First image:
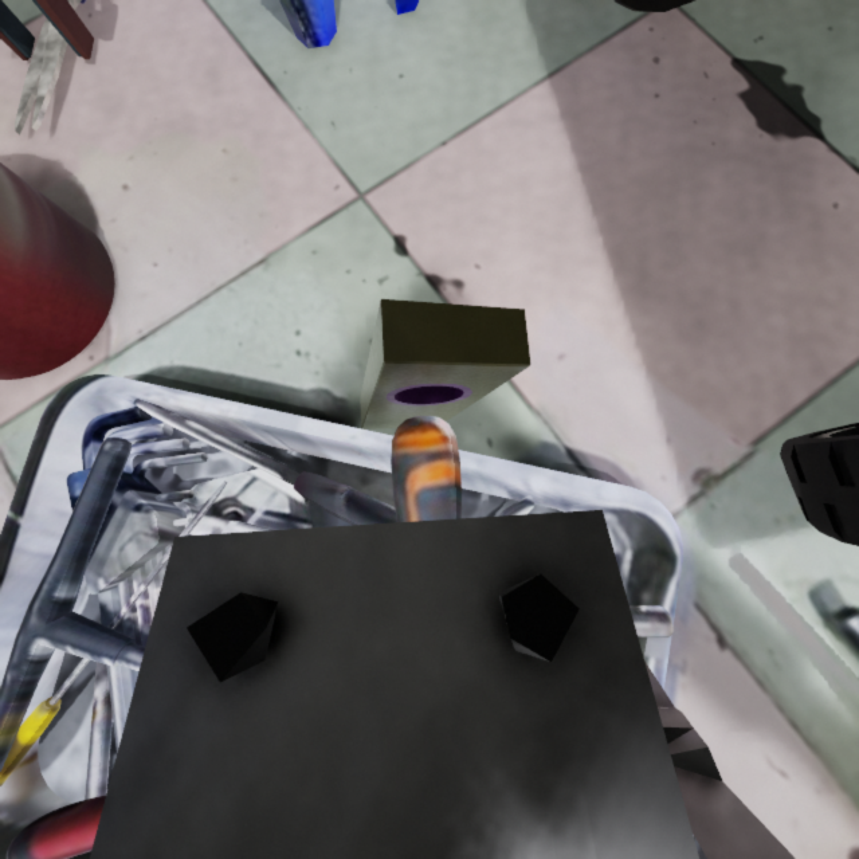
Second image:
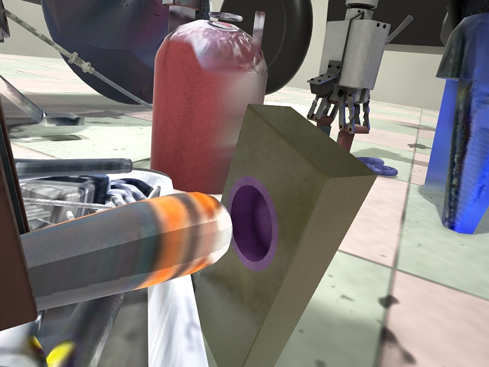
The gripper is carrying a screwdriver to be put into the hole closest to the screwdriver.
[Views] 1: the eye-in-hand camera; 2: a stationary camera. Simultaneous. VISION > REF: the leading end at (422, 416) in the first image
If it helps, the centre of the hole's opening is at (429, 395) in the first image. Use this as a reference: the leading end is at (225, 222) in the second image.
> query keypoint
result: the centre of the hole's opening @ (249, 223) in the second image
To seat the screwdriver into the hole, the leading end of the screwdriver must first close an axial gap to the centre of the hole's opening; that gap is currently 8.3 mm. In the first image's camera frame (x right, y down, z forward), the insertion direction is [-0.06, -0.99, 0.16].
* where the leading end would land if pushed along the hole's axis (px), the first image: (421, 396)
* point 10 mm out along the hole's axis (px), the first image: (430, 419)
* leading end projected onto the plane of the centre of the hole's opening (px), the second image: (245, 219)

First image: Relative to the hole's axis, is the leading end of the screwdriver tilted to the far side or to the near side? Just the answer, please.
near side

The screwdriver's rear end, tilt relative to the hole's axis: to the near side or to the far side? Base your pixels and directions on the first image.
far side
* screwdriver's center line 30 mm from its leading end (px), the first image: (427, 490)

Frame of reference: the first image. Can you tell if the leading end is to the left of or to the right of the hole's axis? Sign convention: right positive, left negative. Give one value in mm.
-3

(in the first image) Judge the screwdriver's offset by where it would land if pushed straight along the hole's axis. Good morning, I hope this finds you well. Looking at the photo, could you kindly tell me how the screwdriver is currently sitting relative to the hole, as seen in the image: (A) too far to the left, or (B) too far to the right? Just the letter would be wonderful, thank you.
A
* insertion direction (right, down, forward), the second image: [0.85, -0.06, 0.52]
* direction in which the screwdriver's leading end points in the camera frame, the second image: [0.86, -0.17, 0.48]
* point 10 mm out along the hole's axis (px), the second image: (225, 226)
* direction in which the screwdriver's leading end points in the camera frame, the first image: [-0.06, -1.00, 0.04]
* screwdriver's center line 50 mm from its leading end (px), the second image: (78, 259)

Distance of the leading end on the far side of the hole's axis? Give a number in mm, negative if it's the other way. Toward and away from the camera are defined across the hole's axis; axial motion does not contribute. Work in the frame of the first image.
0

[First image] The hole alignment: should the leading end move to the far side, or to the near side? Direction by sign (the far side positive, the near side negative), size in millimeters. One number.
0

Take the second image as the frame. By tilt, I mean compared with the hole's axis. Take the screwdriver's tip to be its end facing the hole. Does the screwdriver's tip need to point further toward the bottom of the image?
Yes
